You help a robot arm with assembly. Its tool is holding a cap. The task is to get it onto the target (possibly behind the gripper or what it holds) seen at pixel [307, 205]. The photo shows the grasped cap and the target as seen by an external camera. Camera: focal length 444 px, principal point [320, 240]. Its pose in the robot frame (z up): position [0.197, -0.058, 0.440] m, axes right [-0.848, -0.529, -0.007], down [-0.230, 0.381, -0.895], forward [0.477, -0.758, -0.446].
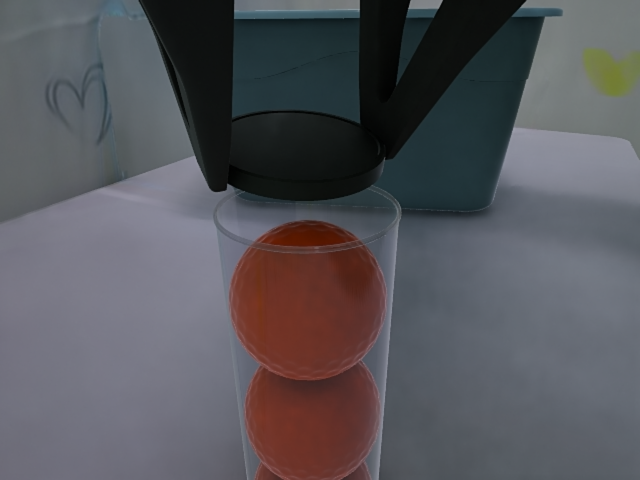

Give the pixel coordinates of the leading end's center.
[297, 157]
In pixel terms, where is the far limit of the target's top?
[306, 175]
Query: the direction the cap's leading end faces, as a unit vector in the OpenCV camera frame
[-0.07, 0.81, 0.58]
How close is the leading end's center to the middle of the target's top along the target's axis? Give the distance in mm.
7.7 mm
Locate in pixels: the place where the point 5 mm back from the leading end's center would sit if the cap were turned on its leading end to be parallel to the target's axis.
[296, 138]
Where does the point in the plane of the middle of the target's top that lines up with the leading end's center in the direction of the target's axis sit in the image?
[297, 184]
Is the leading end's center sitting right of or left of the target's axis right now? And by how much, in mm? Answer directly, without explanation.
left, 2.4 mm
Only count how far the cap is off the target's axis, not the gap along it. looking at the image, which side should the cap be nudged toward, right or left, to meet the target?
right
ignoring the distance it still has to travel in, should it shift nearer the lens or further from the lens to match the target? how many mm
nearer the lens, 16.0 mm
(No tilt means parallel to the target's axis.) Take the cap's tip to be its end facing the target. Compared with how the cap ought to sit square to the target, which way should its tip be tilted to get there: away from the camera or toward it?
Toward it
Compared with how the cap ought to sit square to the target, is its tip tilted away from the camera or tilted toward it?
Away from the camera
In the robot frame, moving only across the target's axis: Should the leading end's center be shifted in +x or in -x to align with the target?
-x
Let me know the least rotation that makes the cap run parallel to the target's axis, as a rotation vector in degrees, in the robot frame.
[5, 8, 0]
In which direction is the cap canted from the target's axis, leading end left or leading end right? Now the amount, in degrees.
left, 4 degrees
